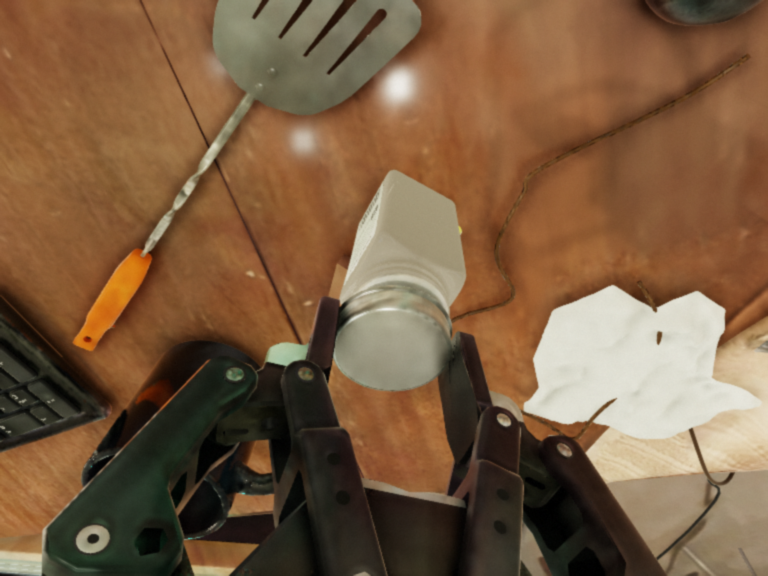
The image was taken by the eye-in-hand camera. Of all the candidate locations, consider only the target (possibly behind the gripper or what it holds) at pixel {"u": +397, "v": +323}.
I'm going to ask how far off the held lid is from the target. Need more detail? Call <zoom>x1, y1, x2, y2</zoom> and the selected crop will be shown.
<zoom>300, 200, 510, 410</zoom>
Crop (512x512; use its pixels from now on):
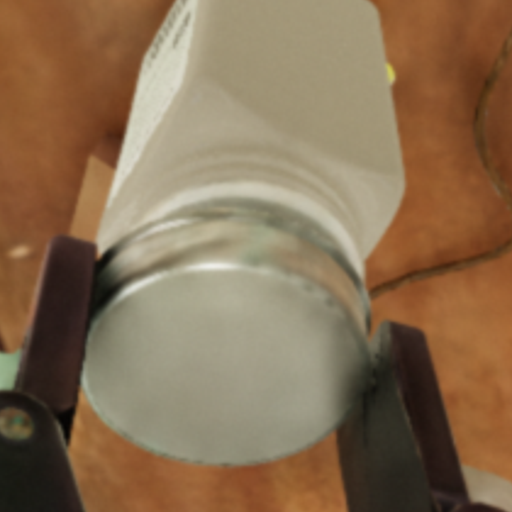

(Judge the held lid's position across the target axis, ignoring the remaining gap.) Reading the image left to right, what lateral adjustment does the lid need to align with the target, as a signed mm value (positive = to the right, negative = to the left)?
+1.9 mm

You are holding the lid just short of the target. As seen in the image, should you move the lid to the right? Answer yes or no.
Yes

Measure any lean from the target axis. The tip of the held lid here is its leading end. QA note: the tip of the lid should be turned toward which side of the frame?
Right

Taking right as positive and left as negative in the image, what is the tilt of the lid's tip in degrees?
-3°

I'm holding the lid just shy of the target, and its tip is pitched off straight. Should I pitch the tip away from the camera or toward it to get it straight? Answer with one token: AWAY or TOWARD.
AWAY

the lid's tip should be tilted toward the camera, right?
no

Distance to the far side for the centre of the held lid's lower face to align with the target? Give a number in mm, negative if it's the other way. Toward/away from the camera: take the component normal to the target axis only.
0.4
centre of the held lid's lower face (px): [223, 320]
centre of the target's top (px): [238, 301]
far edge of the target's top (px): [228, 396]
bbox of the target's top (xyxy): [116, 195, 363, 397]
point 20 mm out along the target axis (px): [230, 383]
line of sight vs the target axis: 36°
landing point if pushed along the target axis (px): [226, 298]
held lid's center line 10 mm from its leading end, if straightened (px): [219, 362]
